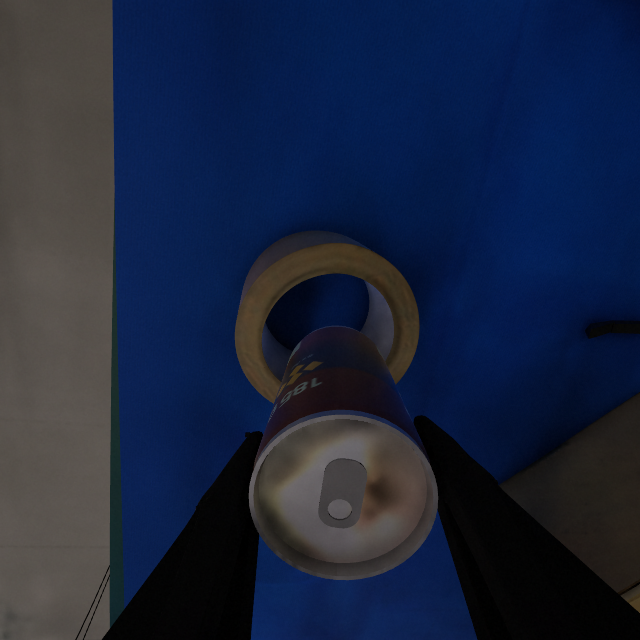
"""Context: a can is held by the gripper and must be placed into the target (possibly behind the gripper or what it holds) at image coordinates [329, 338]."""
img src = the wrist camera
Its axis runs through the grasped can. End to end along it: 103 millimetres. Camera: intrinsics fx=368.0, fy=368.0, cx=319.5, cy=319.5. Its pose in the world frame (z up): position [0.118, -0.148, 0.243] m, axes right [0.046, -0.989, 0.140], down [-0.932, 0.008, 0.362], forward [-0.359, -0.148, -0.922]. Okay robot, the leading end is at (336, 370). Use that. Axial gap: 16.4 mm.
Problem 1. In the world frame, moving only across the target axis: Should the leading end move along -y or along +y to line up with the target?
+y
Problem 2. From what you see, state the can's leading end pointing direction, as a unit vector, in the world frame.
[-0.15, -0.17, -0.97]
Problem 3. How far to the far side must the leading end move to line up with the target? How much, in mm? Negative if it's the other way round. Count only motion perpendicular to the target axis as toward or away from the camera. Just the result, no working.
-11.6
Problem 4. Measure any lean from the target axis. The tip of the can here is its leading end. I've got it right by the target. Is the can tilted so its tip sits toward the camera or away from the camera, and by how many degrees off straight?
Tip away from the camera, 12°
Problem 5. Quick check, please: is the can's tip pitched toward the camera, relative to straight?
No
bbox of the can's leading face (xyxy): [290, 325, 382, 412]
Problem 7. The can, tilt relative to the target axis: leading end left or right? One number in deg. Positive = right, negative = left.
6
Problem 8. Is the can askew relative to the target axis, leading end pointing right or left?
right
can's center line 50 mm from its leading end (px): (338, 412)
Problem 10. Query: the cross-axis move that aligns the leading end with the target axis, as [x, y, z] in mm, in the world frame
[11.8, 1.8, 0.0]
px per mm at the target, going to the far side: 1.6
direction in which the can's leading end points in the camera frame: [0.03, -0.21, 0.98]
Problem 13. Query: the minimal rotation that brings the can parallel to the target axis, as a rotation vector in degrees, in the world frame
[10, -9, 0]
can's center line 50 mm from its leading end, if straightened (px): (357, 428)
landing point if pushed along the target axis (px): (331, 356)
